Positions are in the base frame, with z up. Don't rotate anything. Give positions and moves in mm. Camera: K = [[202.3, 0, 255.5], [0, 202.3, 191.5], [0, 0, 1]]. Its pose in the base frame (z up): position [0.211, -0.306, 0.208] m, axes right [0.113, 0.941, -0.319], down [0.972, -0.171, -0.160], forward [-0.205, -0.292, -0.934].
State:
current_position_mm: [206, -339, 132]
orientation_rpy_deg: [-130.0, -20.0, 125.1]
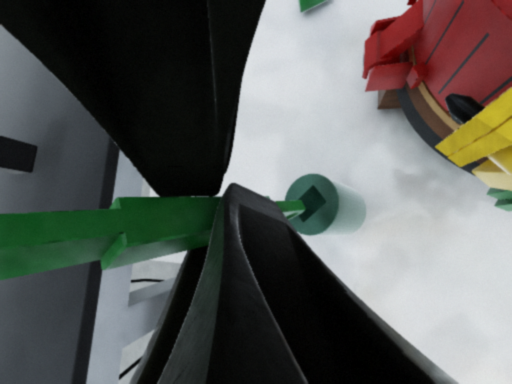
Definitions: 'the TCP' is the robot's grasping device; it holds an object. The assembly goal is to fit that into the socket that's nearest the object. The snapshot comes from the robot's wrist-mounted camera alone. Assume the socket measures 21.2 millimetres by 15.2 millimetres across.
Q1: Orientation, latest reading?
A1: [-130.0, -20.0, 125.1]
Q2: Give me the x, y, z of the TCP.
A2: [206, -339, 132]
